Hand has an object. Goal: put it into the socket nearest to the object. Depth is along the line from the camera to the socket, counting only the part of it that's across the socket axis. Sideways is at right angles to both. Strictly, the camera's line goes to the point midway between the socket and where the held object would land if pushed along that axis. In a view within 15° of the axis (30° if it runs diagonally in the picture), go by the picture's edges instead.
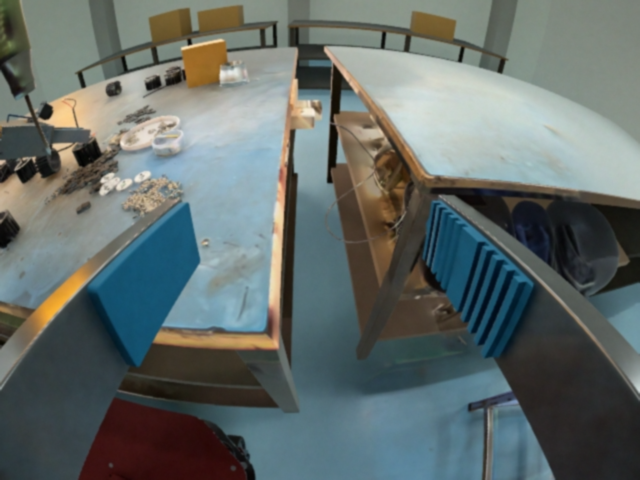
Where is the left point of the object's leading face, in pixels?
(78, 144)

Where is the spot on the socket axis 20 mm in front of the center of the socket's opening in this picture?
(79, 133)

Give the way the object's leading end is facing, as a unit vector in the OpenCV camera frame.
[-0.04, 0.58, 0.81]

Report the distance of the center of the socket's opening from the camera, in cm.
56.7 cm

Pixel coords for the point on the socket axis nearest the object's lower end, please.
(82, 142)

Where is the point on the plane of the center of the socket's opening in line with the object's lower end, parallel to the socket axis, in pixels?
(84, 141)

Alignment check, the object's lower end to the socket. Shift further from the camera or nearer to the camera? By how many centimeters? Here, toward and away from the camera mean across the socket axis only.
Unclear from this view: somewhere between 1.80 cm nearer and 1.20 cm further. A closer look or another angle would help.

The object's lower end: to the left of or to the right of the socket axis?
right

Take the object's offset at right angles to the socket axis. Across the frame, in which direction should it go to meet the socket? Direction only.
left
